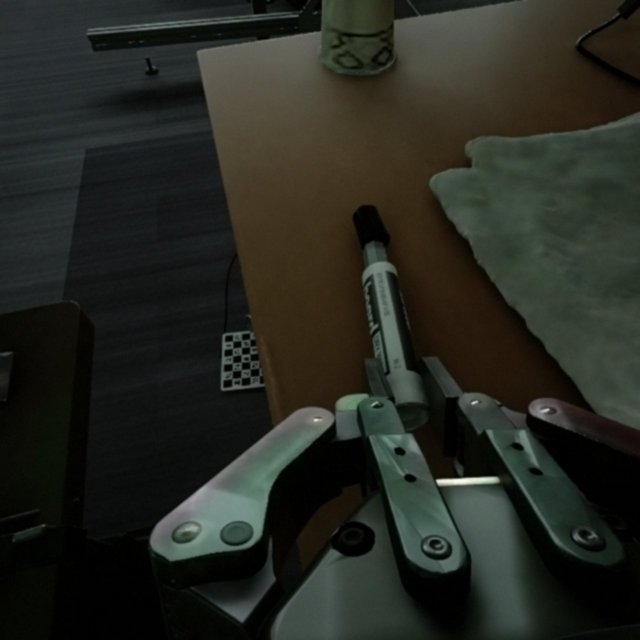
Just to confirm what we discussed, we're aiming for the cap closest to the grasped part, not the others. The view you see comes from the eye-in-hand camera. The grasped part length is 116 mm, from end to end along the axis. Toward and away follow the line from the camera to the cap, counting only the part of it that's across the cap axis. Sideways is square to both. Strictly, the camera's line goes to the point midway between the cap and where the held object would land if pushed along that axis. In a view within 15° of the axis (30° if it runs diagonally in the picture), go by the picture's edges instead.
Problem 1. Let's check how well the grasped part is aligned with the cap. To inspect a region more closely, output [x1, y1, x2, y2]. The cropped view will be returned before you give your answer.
[300, 220, 410, 330]
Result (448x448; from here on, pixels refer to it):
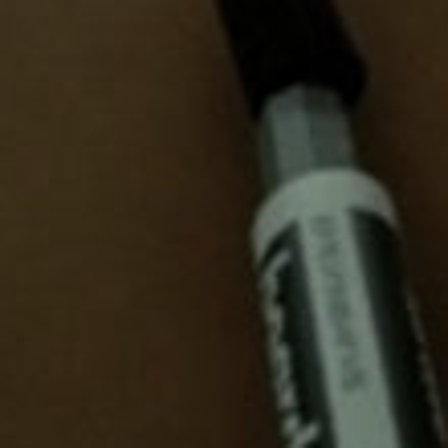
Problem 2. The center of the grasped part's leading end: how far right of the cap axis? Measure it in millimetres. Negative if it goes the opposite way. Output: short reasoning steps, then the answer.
Leading end at (303, 123), cap at (309, 94)
Gap along the axis ≈ 3.7 mm
Pushed straight in, it lands at (296, 105)
Its miss has a component of 15.4 px left
Scale that way ≈ 7.09 px/mm
Offset = 15.4 / 7.09 = 2.2 mm
=> -2.2
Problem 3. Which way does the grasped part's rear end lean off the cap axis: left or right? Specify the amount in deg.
5 degrees left
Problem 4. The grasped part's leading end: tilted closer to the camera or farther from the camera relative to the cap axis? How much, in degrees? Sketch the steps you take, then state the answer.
Leading end at (303, 123)
50 mm back along its center line: (347, 347)
If it were straight, that would be at (410, 405)
The difference has a component of 60.9 px closer to the camera
At about 4.33 px/mm, that's 60.9 / 4.33 = 14.1 mm
Its rear end leans asin(14.1 / 50) = 16° that way, so its leading end points farther from the camera
=> 16 degrees farther
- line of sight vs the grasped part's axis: 33 degrees
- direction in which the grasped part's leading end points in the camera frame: [-0.01, -0.66, 0.75]
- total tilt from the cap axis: 17 degrees
